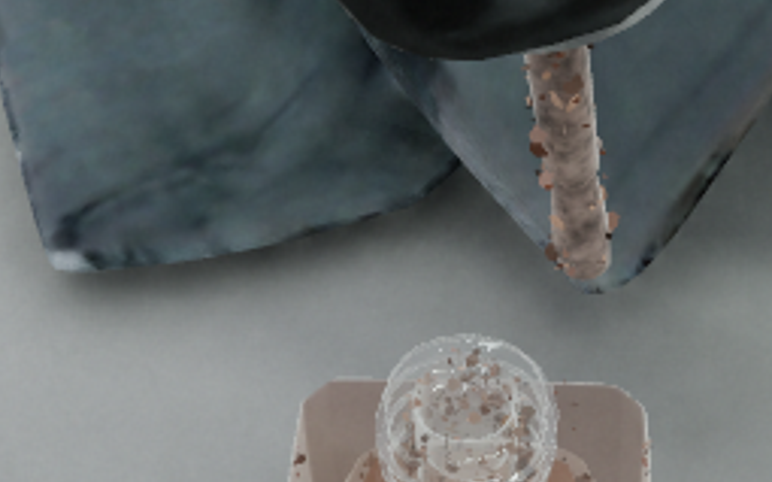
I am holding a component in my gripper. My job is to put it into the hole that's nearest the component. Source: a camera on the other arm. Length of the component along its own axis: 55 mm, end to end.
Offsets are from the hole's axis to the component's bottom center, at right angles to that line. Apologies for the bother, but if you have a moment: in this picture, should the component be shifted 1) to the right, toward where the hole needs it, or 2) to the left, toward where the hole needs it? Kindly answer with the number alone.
2
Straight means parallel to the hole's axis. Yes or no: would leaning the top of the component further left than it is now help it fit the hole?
no
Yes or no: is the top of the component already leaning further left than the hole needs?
yes
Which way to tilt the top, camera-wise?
Away from the camera.
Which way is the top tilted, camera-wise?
Toward the camera.
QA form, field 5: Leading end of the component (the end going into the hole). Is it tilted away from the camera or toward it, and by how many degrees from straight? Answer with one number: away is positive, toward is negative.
2°
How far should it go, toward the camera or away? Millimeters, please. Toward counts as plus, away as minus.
+5.2 mm
